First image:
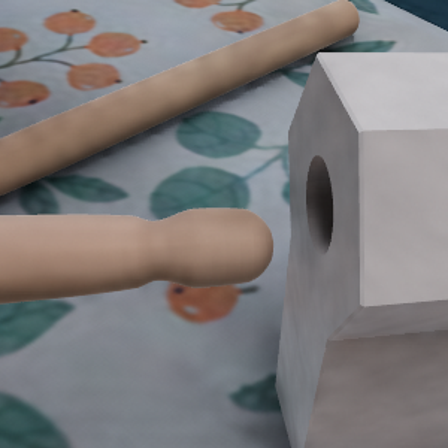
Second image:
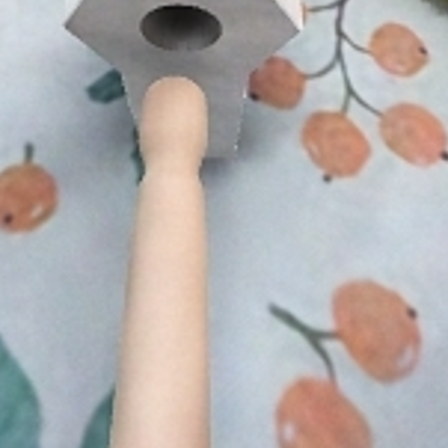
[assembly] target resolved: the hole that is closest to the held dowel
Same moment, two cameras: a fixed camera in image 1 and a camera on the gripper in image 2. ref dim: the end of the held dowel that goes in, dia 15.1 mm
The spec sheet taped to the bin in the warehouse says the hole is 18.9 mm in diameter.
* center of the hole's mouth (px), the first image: (318, 205)
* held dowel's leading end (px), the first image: (273, 244)
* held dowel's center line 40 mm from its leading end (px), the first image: (59, 256)
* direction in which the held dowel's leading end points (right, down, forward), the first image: [0.96, -0.06, 0.27]
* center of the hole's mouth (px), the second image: (180, 29)
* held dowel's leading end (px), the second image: (175, 80)
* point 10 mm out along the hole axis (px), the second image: (178, 66)
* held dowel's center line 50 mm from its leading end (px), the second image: (165, 315)
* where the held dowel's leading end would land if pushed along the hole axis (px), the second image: (177, 52)
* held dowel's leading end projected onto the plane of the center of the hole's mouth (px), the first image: (311, 241)
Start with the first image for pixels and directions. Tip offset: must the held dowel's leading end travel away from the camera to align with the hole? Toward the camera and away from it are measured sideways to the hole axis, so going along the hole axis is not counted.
no
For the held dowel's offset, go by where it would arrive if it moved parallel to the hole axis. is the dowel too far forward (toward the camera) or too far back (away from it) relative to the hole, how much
too far back, 6.9 mm
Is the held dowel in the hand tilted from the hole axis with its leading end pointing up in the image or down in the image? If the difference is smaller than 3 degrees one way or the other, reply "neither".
neither
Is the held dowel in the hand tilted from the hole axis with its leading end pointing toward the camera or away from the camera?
away
